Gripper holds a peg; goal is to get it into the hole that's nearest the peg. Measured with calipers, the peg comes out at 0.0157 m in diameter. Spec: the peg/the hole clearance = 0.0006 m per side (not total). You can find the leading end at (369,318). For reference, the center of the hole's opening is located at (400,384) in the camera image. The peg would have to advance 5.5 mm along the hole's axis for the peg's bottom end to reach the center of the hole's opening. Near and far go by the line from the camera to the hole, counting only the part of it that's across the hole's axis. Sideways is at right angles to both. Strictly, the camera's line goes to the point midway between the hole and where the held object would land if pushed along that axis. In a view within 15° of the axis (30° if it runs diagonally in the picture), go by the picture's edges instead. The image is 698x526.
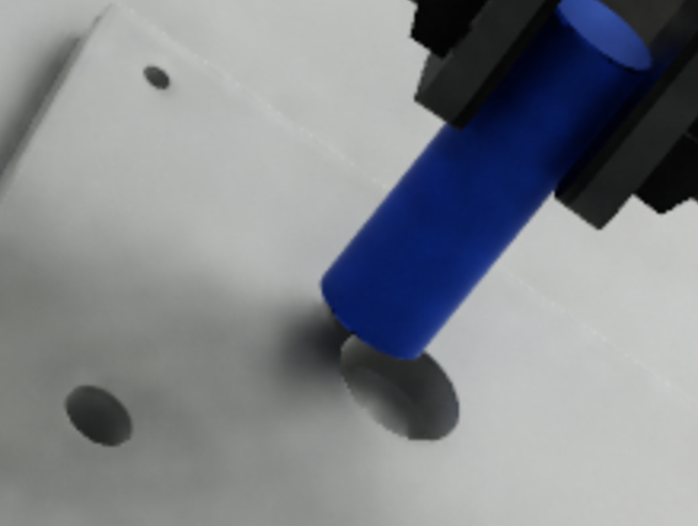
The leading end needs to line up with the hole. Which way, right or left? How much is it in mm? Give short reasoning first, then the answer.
Leading end at (369,318), hole at (400,384)
Gap along the axis ≈ 5.5 mm
Pushed straight in, it lands at (346,344)
Its miss has a component of 67.2 px left
Scale that way ≈ 7.99 px/mm
Offset = 67.2 / 7.99 = 8.4 mm
Answer: right, 8.4 mm
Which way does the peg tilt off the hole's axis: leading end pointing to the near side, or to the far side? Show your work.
If it were straight, the peg would be seen about 52° from end-on
It's seen about 68° from end-on
Its upper end leans 68 - 52 = 16° to the far side, so its leading end points to the near side
Answer: near side
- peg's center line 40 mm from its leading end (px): (559,82)
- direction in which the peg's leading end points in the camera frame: [-0.61, 0.71, 0.37]
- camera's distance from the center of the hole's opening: 76.3 cm
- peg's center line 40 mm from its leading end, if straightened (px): (539,118)
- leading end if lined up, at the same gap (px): (423,358)
